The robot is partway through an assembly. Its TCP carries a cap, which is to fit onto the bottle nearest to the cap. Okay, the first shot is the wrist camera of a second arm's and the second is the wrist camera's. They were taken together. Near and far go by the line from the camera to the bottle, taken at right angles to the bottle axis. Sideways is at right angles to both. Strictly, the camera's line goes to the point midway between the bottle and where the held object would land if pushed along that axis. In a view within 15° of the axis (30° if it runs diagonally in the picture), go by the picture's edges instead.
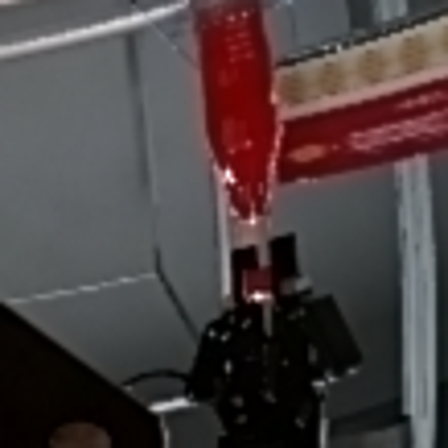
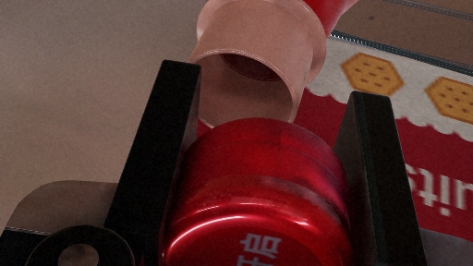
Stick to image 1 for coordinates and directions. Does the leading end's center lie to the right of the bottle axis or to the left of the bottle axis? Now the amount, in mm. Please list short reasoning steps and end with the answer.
Leading end at (264, 267), bottle at (252, 241)
Gap along the axis ≈ 18.5 mm
Pushed straight on, it lands at (262, 241)
Its miss has a component of 10.3 px to the right
Scale that way ≈ 1.5 px/mm
Offset = 10.3 / 1.5 = 6.9 mm
Answer: 6.9 mm right
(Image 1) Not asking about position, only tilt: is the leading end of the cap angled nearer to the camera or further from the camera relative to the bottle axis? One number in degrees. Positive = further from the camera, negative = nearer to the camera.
15
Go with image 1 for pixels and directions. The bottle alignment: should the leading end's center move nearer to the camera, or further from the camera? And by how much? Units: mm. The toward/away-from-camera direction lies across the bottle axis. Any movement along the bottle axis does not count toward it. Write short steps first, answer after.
Image 1: leading end at (264, 267), bottle at (252, 241)
Image 2: leading end at (261, 185), bottle at (237, 99)
Let g be the gap along the axis, d the offset away from image 1's camera, and s the offset to the right in image 1
s ≈ 6.9 mm
In image 1 it looks 19.4 mm out along the axis: 0.98 g - 0.18 d = 19.4
In image 2 it looks 11.9 mm out along the axis: 0.72 g + 0.6 d + 0.34 s = 11.9
Solving: g = 18.6 mm, d = -6.4 mm
Answer: 6.4 mm further
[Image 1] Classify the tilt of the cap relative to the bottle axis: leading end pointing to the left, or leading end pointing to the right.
right
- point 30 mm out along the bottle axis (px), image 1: (254, 284)
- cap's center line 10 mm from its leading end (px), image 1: (264, 282)
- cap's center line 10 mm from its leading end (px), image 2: (256, 229)
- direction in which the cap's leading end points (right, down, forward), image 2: [0.11, -0.58, 0.81]
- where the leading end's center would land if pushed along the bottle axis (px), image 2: (284, 109)
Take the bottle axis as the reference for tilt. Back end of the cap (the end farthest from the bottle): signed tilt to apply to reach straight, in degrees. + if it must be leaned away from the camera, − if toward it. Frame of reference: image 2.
14°
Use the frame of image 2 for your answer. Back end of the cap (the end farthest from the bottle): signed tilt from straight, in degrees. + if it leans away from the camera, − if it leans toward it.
-14°
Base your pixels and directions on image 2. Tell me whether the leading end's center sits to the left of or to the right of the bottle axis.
right
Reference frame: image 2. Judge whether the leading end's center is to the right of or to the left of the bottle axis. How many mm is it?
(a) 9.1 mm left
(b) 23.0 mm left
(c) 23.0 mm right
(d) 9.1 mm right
d
